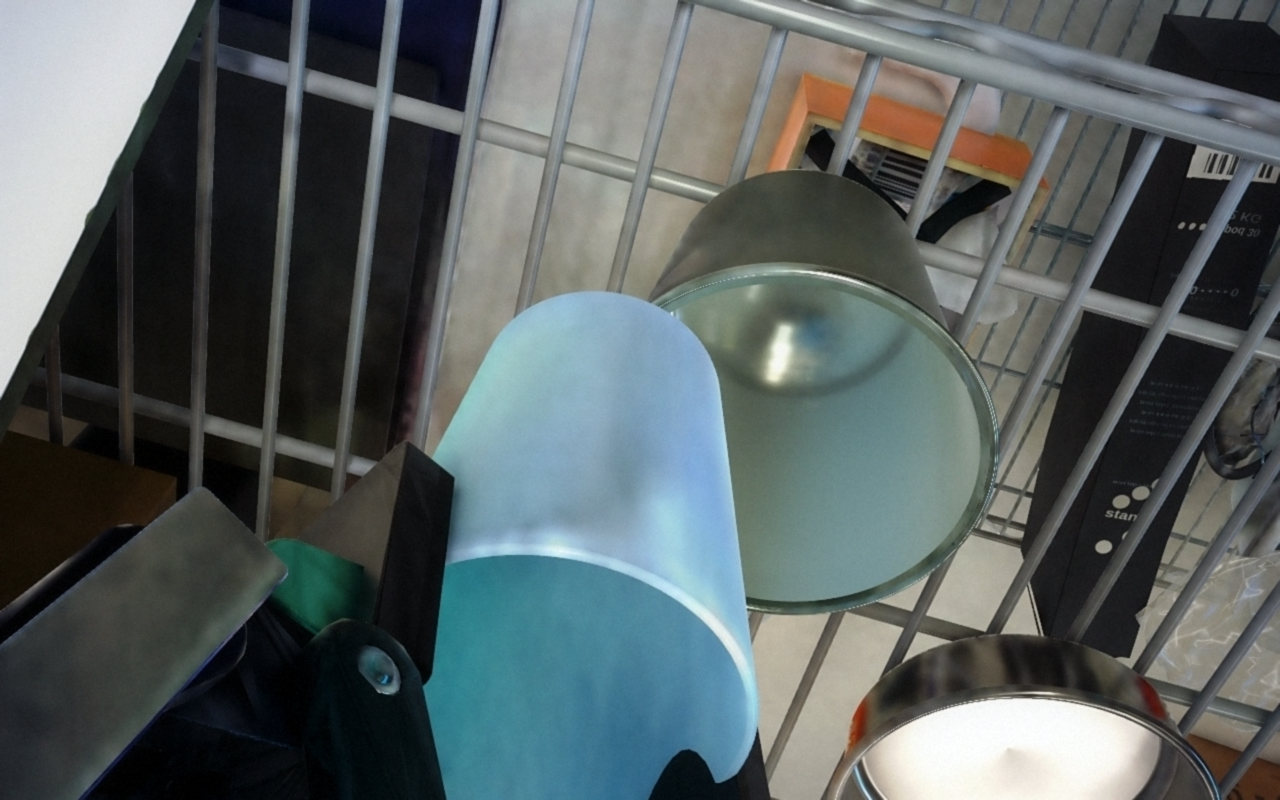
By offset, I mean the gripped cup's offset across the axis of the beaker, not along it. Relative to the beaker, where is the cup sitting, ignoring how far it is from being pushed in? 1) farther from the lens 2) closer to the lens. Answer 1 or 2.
2

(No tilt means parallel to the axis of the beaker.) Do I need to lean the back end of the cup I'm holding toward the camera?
Yes.

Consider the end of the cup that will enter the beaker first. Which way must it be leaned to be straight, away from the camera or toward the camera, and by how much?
Away from the camera, 2.4°

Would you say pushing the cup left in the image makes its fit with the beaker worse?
Yes

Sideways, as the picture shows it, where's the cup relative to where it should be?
Too far left

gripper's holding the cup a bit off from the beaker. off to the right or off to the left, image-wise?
to the left

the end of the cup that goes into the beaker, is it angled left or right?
left

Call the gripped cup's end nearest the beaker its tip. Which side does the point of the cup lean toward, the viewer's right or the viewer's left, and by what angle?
The viewer's left, 4.8°
